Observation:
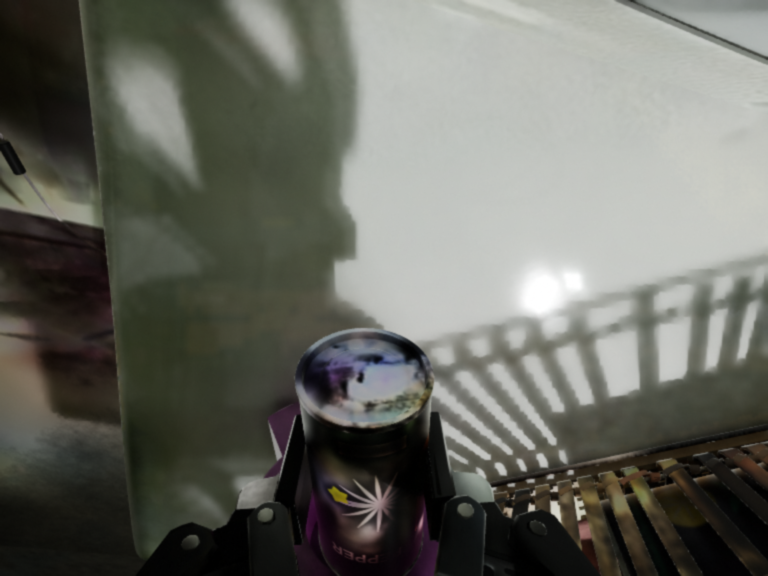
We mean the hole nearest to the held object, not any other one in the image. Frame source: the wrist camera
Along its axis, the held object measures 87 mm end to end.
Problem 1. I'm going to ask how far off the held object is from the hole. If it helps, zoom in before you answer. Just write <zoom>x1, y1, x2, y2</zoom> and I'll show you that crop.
<zoom>240, 296, 520, 576</zoom>
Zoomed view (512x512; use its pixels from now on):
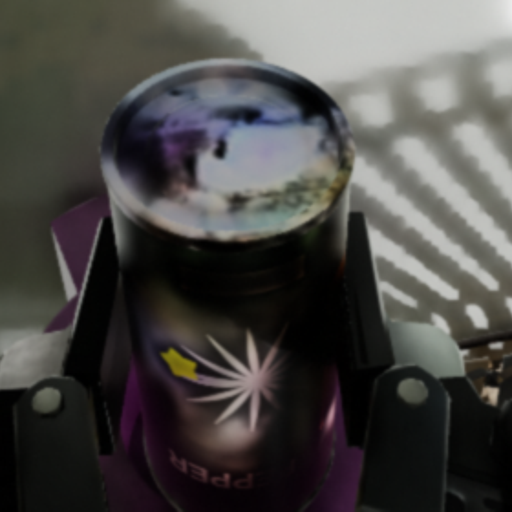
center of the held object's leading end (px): (239, 428)
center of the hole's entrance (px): (213, 409)
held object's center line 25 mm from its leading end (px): (236, 362)
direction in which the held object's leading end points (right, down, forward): [0.01, 0.83, 0.55]
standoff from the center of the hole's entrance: 5.3 mm
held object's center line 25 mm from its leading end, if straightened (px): (238, 370)
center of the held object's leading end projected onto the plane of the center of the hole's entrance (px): (239, 439)

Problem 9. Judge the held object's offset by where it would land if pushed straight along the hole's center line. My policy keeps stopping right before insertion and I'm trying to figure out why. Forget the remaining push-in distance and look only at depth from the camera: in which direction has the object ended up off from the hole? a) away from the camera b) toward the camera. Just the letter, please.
b

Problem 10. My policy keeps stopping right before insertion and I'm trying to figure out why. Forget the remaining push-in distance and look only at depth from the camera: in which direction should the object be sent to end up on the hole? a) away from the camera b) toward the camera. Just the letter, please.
a

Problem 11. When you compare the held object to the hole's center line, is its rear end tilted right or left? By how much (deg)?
1° left

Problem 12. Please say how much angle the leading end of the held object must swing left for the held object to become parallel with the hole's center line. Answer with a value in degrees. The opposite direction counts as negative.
+1

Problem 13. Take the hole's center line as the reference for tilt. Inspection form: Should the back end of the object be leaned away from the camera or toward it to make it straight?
The back end should be leaned 4° toward the camera.

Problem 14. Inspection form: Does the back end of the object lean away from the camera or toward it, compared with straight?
The back end leans 4° away from the camera.

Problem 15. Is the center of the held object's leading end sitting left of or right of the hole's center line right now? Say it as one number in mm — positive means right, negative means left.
+5.8

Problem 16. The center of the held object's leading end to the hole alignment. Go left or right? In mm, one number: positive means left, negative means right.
+5.8
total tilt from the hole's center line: 4°
